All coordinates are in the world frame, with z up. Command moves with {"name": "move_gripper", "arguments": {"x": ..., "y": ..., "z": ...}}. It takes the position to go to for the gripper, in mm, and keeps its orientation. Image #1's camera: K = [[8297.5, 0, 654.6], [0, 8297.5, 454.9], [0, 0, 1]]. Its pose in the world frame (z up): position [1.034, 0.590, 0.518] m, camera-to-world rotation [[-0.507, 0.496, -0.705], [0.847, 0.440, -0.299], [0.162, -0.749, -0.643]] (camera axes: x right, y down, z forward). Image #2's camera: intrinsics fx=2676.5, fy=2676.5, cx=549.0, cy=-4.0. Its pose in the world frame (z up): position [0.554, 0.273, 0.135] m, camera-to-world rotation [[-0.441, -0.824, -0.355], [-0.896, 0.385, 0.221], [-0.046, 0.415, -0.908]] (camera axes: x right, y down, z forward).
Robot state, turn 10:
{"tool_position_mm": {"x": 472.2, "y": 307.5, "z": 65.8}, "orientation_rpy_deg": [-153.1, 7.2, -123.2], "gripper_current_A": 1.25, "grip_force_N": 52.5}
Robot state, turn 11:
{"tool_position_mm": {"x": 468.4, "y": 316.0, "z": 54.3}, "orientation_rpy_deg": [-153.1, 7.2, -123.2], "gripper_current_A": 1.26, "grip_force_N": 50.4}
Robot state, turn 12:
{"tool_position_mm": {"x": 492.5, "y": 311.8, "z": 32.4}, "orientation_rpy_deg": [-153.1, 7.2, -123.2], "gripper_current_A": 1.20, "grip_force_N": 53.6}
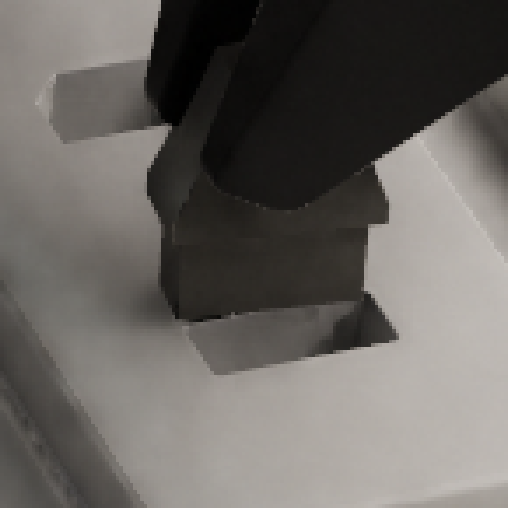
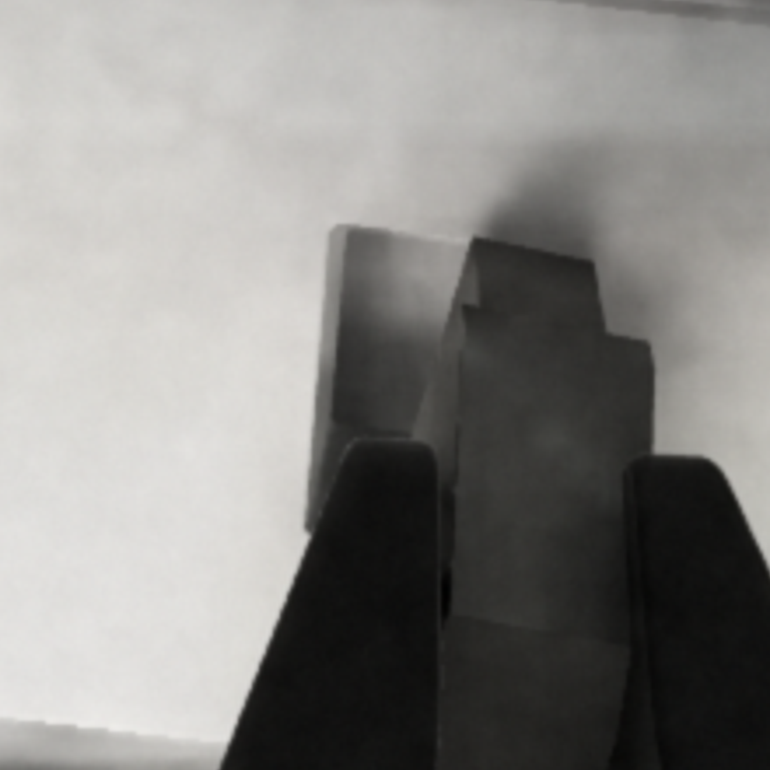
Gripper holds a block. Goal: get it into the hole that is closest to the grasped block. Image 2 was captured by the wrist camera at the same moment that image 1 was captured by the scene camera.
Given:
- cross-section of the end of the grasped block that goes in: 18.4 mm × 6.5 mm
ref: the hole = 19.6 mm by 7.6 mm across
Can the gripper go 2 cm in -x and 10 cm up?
{"name": "move_gripper", "arguments": {"x": 472.5, "y": 311.8, "z": 132.4}}
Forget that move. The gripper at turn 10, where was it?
{"x": 472.2, "y": 307.5, "z": 65.8}
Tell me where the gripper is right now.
{"x": 492.5, "y": 311.8, "z": 32.4}
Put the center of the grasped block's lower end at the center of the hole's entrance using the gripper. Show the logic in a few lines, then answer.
Now at {"x": 492.5, "y": 311.8, "z": 32.4}
Move by {"x": 1.9, "y": 4.9, "z": -1.1}
x: 492.5 + 1.9 = 494.4
y: 311.8 + 4.9 = 316.7
z: 32.4 - 1.1 = 31.3
Answer: {"name": "move_gripper", "arguments": {"x": 494.4, "y": 316.7, "z": 31.3}}
